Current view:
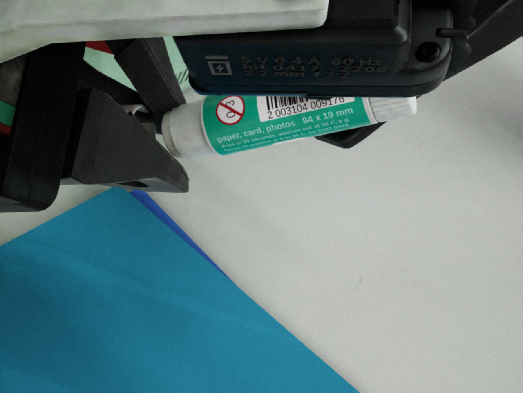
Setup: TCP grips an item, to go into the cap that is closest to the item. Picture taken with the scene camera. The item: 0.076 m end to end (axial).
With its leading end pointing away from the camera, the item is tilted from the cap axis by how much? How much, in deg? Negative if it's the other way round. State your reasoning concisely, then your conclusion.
If it were straight, the item would be seen about 66° from end-on
It's seen about 61° from end-on
Its tail end leans 66 - 61 = 5° toward the camera, so its leading end points away from the camera
So: 5
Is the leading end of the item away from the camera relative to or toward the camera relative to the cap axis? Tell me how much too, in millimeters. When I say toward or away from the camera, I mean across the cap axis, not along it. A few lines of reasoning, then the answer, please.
Leading end at (173, 134), cap at (143, 135)
Gap along the axis ≈ 10.0 mm
Pushed straight in, it lands at (145, 134)
Its miss has a component of 2.3 px away from the camera
Scale that way ≈ 1.4 px/mm
Offset = 2.3 / 1.4 = 1.6 mm
So: away, 1.6 mm
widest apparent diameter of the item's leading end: 49 px
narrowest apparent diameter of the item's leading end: 24 px
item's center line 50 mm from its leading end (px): (321, 100)
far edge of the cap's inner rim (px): (155, 135)
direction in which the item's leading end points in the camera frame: [-0.91, 0.16, 0.38]
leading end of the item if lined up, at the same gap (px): (171, 135)
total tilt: 13°
